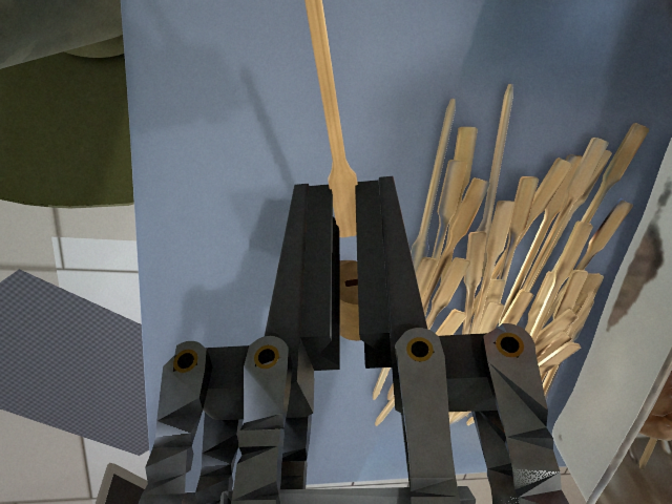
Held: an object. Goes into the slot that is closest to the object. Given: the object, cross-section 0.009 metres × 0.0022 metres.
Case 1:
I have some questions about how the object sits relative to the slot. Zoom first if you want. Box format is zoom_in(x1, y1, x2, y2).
zoom_in(270, 140, 430, 300)
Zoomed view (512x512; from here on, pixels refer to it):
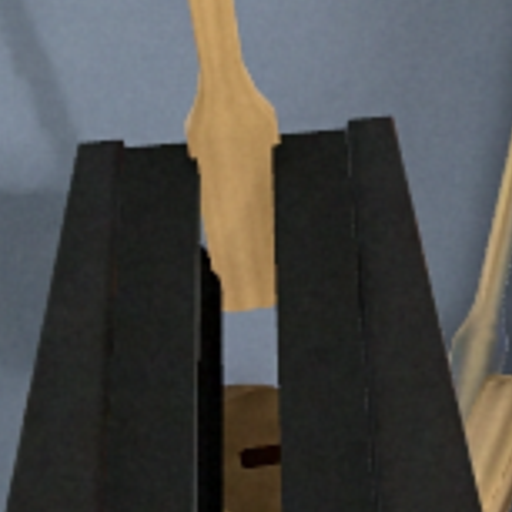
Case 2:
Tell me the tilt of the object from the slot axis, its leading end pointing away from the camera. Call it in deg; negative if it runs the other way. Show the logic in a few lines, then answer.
Leading end at (259, 300)
30 mm back along its center line: (228, 108)
If it were straight, that would be at (259, 92)
The difference has a component of 13.9 px towards the camera
At about 6.69 px/mm, that's 13.9 / 6.69 = 2.1 mm
Its tail end leans asin(2.1 / 30) = 4° that way, so its leading end points away from the camera
So: 4
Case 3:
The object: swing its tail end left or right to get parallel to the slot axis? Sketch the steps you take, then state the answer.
Leading end at (259, 300)
30 mm back along its center line: (228, 108)
If it were straight, that would be at (259, 92)
The difference has a component of 30.7 px left
At about 10.28 px/mm, that's 30.7 / 10.28 = 3.0 mm
Its tail end leans asin(3.0 / 30) = 6° that way, so its leading end points right
So: right
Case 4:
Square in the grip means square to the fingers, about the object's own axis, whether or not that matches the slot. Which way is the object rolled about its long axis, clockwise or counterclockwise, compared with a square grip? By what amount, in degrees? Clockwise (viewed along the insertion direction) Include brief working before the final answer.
Across its leading end, its midline runs from (220, 306) to (298, 293)
Square in the fingers, that would run from (219, 303) to (299, 297)
So it's rolled about 6° counterclockwise
So: counterclockwise, 6 deg
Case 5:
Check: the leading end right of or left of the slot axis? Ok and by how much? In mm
left, 2.4 mm
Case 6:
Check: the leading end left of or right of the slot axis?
left
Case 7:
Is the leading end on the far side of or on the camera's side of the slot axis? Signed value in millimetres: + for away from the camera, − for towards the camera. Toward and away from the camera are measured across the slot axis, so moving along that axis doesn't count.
-0.3
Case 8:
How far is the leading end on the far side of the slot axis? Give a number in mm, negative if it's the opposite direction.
-0.3
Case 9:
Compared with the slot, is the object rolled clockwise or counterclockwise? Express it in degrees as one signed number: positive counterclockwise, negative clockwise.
-4
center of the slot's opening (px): (278, 453)
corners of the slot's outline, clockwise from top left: (237, 450), (313, 438), (319, 457), (242, 469)
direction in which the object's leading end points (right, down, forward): [0.13, 0.59, 0.80]
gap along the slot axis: 29.3 mm
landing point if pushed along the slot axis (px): (259, 455)
